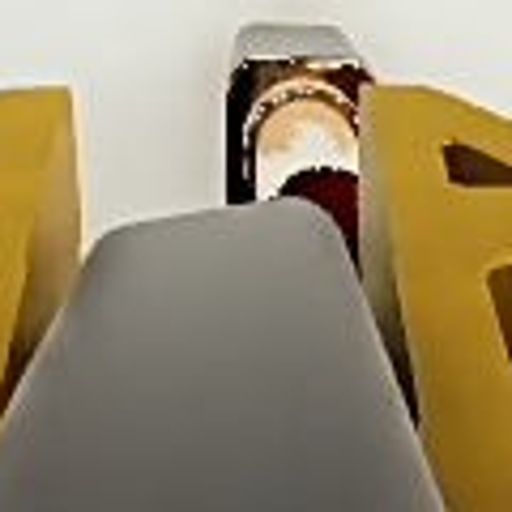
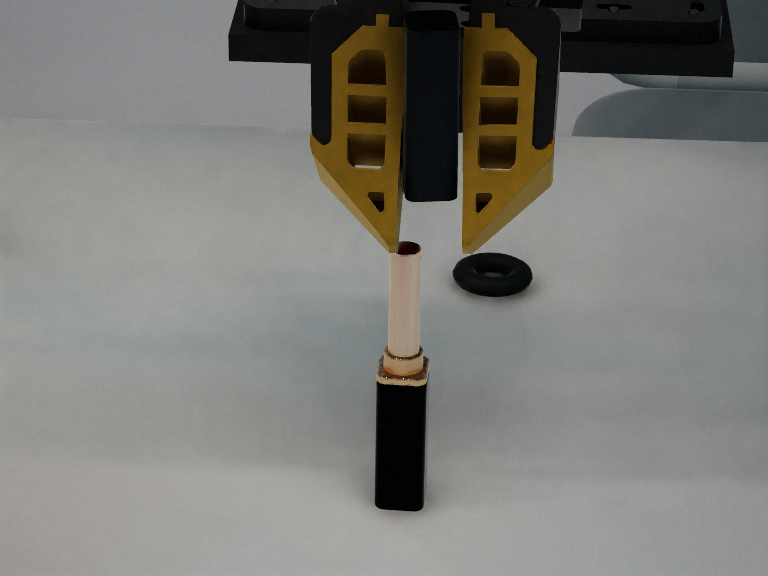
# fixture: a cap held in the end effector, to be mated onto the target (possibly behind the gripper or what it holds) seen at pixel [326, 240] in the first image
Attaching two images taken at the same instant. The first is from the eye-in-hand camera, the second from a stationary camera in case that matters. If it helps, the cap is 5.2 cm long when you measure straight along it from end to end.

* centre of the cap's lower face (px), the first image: (226, 363)
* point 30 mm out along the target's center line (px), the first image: (361, 392)
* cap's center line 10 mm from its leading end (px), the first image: (224, 423)
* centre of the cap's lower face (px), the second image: (429, 189)
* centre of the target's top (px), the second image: (405, 248)
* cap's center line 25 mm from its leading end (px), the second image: (430, 109)
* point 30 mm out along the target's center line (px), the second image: (407, 152)
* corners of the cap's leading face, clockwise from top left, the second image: (401, 178), (453, 177), (458, 200), (406, 202)
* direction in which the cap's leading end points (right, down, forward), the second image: [0.00, 0.87, 0.48]
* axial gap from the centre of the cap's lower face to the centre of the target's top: 0.018 m
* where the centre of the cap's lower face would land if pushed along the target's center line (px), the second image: (428, 245)
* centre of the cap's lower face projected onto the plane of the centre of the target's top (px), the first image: (231, 279)

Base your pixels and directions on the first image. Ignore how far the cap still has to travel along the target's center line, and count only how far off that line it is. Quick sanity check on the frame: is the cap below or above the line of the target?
Below

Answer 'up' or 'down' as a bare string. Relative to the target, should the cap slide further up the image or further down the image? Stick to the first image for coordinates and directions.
up

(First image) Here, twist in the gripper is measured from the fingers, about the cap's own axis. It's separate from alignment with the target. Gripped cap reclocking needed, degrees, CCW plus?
-8.9°

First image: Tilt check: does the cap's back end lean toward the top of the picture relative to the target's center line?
yes

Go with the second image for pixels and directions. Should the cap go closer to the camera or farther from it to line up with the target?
Closer
